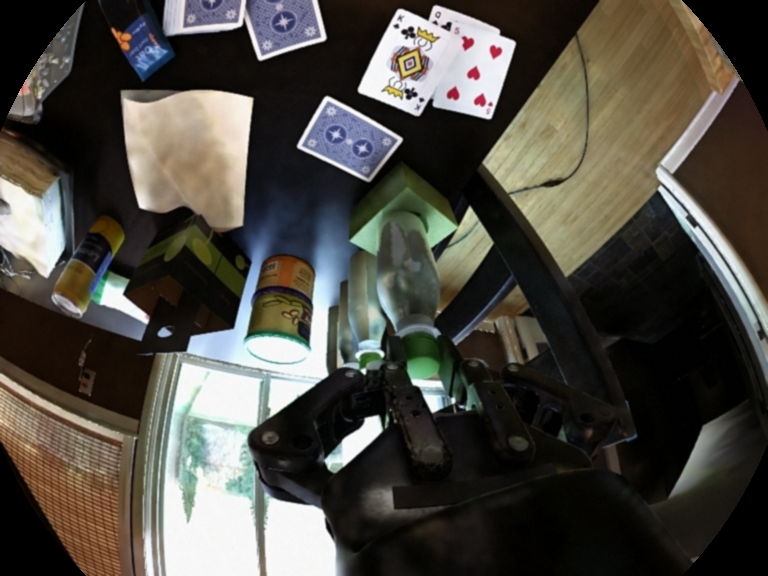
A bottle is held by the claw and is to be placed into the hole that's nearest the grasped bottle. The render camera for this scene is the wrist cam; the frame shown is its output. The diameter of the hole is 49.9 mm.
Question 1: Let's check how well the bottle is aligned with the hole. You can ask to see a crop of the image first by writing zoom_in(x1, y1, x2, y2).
zoom_in(280, 140, 530, 390)
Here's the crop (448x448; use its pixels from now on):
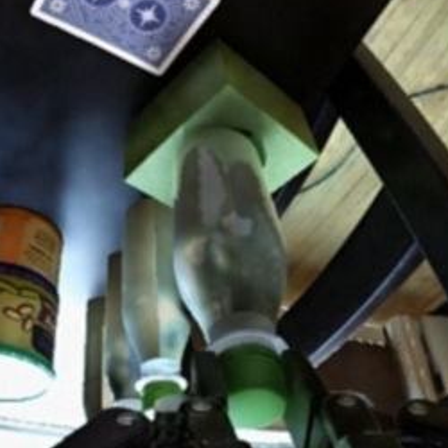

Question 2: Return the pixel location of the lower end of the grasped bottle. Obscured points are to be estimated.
[216, 167]

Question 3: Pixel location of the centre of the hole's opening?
[223, 160]

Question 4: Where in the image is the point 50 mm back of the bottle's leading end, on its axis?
[224, 215]

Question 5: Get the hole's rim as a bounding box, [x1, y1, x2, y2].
[180, 126, 266, 191]

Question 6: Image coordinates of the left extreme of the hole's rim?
[181, 168]

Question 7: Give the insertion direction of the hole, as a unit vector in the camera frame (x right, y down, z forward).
[-0.07, -0.79, 0.61]

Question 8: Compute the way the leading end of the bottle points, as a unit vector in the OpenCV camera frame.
[-0.02, -0.62, 0.78]

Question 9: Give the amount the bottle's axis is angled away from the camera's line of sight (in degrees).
28°

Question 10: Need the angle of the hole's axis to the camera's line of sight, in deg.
42°

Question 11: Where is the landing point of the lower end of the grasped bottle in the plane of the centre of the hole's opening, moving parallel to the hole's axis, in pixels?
[215, 158]

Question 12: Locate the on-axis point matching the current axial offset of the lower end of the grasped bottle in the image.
[225, 169]

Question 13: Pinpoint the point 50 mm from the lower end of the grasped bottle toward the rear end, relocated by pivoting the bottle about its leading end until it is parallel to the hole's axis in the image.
[227, 233]

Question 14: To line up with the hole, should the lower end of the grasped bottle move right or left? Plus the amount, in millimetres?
right, 5 mm

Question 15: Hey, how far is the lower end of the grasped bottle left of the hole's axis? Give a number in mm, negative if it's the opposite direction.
5

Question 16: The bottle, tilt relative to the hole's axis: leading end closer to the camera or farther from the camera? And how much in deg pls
farther, 14°

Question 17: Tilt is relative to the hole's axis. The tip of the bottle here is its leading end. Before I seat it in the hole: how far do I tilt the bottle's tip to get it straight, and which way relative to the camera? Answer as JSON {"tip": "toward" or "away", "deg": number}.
{"tip": "toward", "deg": 14}

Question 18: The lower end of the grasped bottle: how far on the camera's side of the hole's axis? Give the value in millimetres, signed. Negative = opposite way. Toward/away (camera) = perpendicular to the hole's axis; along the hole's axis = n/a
3

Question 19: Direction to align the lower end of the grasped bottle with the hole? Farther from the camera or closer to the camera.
farther
